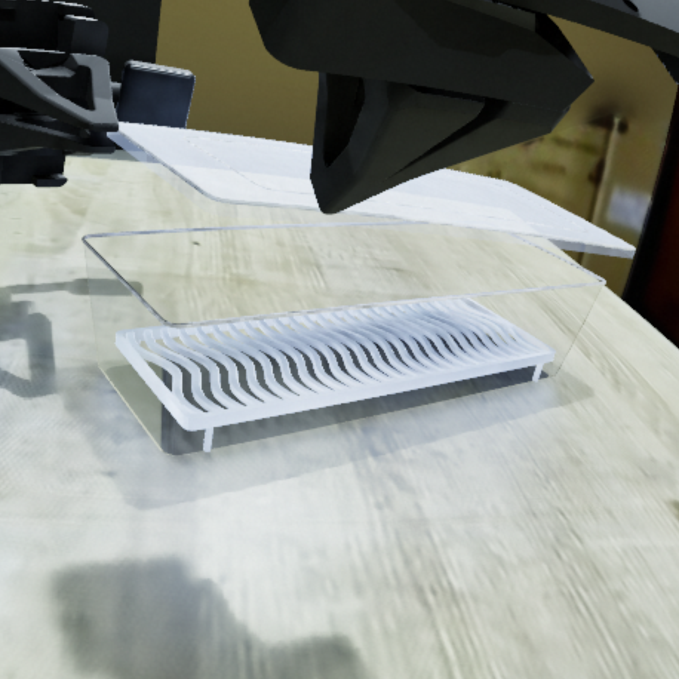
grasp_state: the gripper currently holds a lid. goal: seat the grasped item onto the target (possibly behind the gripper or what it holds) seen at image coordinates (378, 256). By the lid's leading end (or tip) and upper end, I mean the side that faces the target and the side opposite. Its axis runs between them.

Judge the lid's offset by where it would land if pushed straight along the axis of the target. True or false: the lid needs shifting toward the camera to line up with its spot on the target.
True
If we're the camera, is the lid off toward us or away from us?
away from us
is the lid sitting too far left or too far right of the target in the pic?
too far right
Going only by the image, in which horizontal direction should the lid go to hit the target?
Leftward
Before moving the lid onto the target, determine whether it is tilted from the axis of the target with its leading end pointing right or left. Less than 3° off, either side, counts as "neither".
left
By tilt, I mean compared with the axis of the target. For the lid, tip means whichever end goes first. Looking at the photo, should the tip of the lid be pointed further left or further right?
It should be pointed further right.
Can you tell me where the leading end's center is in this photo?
(410, 196)
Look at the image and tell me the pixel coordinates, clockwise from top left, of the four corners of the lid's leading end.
(103, 133), (506, 190), (635, 259), (210, 215)
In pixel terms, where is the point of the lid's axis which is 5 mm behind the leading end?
(413, 187)
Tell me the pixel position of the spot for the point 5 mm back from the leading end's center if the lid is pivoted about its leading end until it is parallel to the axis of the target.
(412, 187)
